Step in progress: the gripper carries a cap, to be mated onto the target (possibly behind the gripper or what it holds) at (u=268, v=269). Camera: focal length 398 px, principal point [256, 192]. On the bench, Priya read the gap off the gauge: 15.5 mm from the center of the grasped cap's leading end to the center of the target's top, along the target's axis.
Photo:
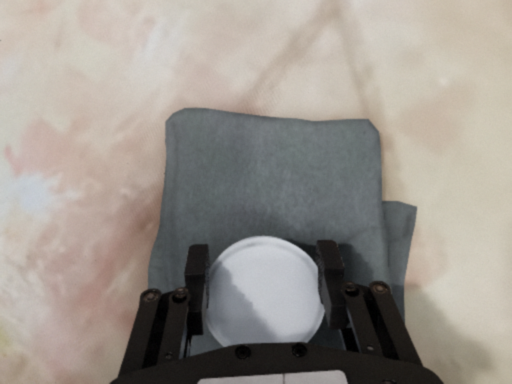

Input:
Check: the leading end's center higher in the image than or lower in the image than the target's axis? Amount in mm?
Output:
Lower, 5.4 mm
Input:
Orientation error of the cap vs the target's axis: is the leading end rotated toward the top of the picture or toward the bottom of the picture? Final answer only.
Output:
Down
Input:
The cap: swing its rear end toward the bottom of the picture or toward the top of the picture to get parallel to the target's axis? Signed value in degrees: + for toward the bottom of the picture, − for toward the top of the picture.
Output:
+3
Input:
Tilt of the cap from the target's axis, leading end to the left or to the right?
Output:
Left
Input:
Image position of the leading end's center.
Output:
[262, 292]
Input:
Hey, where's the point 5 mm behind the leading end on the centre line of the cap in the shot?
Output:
[263, 295]
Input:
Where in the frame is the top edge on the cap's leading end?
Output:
[262, 235]
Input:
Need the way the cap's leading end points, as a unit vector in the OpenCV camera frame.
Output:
[-0.03, -0.05, 1.00]
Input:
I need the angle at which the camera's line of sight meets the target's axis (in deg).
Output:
20°
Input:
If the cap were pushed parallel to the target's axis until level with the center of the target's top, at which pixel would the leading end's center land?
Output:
[269, 280]
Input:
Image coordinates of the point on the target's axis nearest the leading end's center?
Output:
[261, 279]
